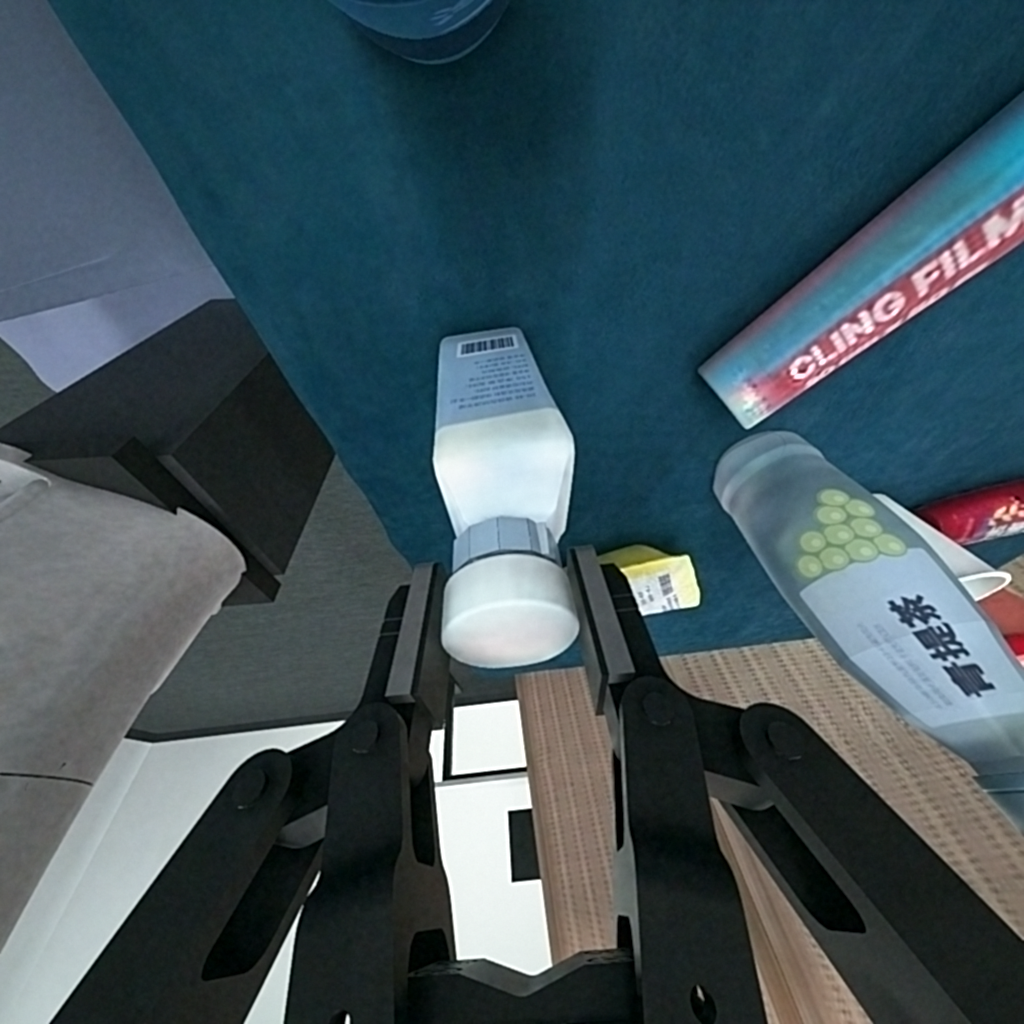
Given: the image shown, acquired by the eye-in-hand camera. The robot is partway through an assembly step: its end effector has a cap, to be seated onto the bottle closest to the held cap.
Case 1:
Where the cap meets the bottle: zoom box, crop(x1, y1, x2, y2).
crop(400, 500, 600, 700)
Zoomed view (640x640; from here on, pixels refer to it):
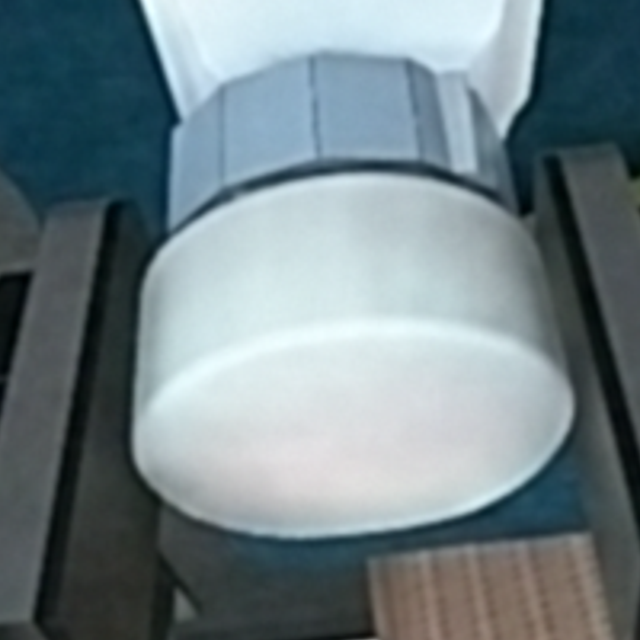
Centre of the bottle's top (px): (346, 261)
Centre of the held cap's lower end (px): (344, 298)
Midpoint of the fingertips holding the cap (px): (347, 287)
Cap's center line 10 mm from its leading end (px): (351, 403)
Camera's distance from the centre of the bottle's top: 10.0 cm
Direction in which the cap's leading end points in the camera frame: [-0.07, -0.70, 0.71]
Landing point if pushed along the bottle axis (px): (342, 274)
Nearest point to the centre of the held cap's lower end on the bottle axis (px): (348, 286)
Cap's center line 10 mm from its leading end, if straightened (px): (353, 406)
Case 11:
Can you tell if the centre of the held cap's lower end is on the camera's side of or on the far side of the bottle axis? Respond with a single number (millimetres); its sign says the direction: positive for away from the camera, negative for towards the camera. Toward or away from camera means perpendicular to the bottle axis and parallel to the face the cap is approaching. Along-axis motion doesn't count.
2
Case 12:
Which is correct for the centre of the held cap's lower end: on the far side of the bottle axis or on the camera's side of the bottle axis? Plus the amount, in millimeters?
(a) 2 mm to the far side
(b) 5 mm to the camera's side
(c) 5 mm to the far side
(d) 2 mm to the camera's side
a
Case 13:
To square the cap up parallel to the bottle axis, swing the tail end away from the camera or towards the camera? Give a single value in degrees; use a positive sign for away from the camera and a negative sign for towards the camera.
3.0
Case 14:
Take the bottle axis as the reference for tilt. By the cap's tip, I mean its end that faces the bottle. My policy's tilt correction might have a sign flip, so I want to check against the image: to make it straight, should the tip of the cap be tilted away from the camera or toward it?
The tip should be tilted toward the camera.
